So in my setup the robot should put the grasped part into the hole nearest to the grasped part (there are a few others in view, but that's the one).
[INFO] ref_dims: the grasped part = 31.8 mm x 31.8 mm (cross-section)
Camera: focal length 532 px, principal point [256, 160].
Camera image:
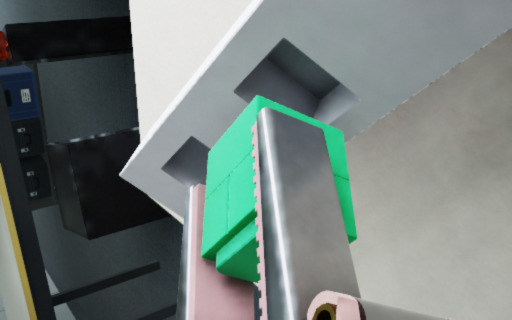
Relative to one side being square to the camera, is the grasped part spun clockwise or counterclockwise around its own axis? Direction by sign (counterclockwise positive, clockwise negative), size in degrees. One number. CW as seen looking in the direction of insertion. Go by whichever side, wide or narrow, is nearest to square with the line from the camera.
-33
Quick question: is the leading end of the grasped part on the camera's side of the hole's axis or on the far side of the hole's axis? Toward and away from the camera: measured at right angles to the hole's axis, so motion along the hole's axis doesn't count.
Far side
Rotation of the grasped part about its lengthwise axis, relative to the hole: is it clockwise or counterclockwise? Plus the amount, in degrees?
Counterclockwise, 2°
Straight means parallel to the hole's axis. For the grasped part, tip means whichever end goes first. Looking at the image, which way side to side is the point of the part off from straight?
Left
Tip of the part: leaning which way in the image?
Left
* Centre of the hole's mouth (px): [294, 95]
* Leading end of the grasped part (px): [274, 142]
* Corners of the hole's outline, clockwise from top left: [283, 37], [361, 99], [302, 144], [232, 91]
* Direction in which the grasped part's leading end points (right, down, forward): [0.00, -0.79, 0.62]
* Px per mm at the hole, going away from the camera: 2.2
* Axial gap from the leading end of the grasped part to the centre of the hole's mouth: 21.4 mm
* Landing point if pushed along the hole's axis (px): [292, 100]
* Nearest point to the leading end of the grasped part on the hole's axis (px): [275, 137]
